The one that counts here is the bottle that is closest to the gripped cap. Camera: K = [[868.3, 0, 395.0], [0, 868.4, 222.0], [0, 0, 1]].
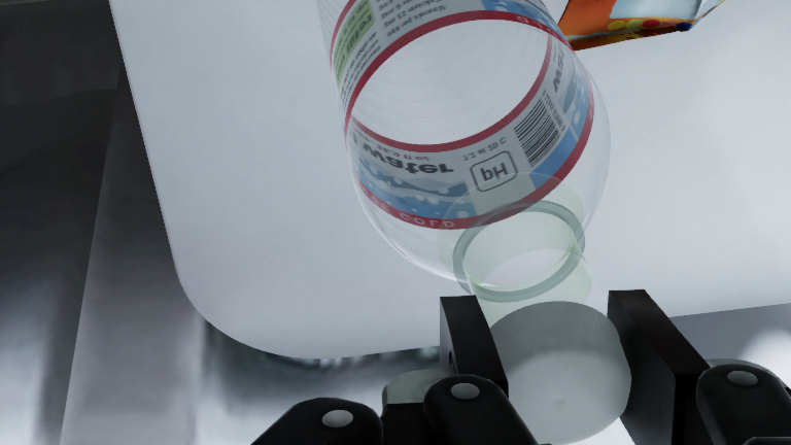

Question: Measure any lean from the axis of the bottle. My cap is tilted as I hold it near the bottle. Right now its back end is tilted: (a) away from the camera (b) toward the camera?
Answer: b
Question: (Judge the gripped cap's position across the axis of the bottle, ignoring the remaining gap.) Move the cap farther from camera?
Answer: No
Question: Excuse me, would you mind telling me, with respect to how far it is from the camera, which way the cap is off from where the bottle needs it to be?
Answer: Too far from the camera
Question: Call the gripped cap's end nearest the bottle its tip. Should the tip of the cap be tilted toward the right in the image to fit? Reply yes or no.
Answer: no
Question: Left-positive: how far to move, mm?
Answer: -1.9 mm
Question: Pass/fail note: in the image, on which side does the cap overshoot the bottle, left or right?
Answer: Left
